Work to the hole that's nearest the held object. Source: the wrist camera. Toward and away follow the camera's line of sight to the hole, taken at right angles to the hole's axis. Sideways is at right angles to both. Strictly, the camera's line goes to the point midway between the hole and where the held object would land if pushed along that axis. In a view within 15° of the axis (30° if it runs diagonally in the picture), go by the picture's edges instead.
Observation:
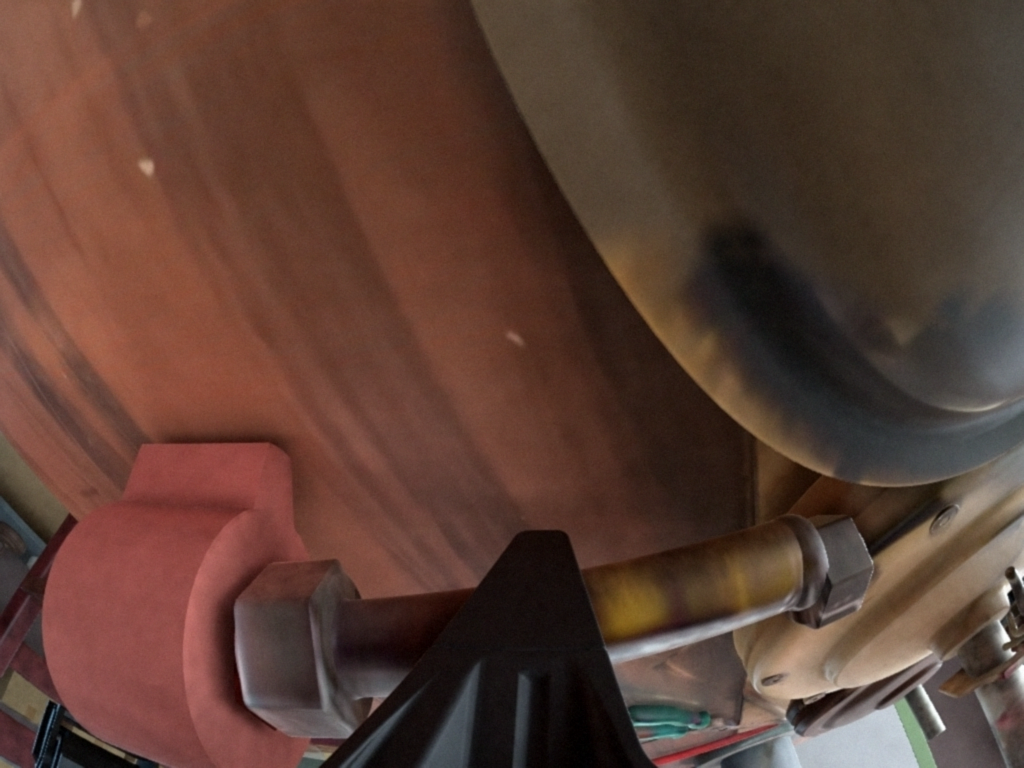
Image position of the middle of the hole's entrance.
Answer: (272, 651)
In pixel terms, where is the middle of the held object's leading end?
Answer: (274, 650)
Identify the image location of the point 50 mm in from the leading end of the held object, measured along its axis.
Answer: (483, 636)
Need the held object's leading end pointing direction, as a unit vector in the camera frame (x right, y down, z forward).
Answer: [-0.99, 0.15, -0.07]
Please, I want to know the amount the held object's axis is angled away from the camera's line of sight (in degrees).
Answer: 62°
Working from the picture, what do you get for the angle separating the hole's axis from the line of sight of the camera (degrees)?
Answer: 62°
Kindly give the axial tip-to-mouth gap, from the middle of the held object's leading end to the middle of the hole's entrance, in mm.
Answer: 6.4 mm
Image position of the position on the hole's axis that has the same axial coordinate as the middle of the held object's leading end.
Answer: (294, 653)
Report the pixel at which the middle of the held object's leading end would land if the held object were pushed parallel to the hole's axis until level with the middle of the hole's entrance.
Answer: (251, 647)
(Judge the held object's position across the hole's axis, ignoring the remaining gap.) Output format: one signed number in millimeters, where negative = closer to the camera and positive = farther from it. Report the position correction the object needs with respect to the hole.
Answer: 11.5
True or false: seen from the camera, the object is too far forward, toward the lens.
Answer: True
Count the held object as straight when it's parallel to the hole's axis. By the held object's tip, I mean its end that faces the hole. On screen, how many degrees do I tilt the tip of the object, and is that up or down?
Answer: 6°, up
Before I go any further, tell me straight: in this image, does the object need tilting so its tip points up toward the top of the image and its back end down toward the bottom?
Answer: Yes
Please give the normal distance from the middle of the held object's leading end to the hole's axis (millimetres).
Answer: 11.5 mm
